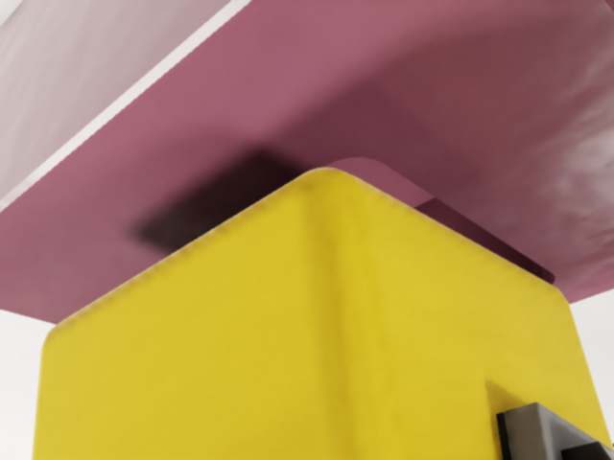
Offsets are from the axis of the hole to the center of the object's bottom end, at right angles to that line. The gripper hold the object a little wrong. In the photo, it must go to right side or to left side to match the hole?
Right side

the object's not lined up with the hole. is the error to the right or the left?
to the left

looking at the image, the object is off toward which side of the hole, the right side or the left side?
the left side

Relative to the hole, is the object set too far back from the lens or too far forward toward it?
Too far forward toward the lens, 22 mm.

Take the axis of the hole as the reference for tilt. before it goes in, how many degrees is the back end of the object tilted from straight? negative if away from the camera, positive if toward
-2°

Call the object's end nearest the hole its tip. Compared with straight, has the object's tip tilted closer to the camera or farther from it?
Closer to the camera.

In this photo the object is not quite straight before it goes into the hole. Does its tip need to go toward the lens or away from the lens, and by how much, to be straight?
Away from the lens, 2°

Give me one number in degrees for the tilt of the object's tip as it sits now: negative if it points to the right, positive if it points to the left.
+2°

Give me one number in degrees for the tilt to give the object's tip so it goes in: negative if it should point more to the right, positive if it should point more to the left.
-2°
